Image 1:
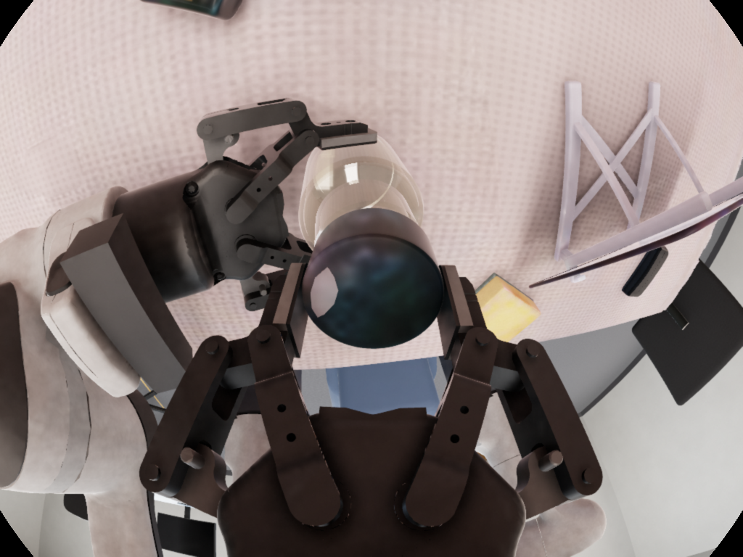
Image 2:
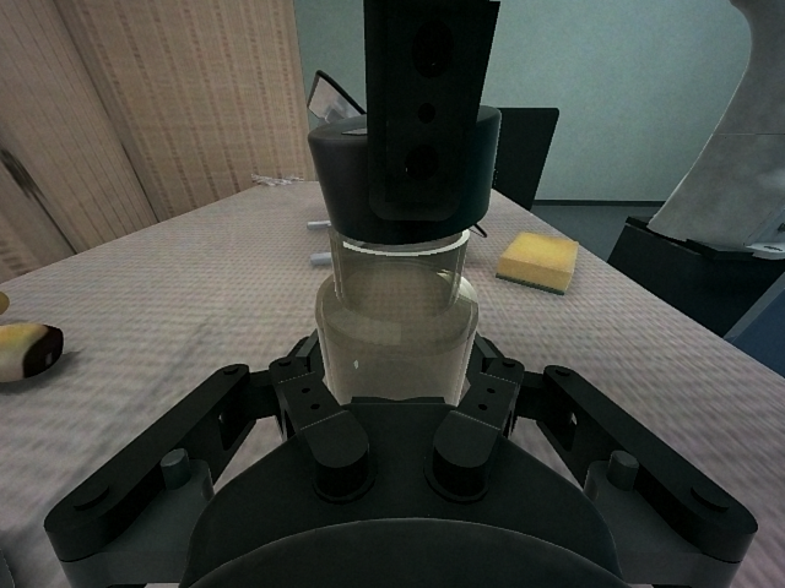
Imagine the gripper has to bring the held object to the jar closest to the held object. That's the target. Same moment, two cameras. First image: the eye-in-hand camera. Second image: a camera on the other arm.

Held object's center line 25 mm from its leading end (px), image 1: (372, 296)
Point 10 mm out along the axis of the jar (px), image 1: (372, 262)
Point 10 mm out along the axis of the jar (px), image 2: (399, 201)
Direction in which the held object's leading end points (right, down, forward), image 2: [0.10, 0.75, 0.65]
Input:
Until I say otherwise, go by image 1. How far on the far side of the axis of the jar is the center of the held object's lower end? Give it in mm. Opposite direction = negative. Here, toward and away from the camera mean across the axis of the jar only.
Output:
+3
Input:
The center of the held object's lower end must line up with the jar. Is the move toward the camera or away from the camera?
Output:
Toward
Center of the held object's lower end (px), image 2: (406, 205)
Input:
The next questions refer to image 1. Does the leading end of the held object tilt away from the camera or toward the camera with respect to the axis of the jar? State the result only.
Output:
Away
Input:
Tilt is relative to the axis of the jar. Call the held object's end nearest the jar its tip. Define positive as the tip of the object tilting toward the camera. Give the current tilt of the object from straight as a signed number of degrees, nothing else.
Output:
-8
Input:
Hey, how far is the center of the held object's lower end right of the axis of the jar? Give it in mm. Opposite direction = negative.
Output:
0
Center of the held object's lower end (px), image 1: (373, 265)
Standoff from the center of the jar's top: 8 mm
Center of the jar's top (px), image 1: (369, 250)
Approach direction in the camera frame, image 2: [-0.01, 0.84, 0.54]
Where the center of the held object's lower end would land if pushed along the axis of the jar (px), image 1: (371, 255)
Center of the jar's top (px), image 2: (398, 227)
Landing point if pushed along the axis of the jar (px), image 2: (406, 226)
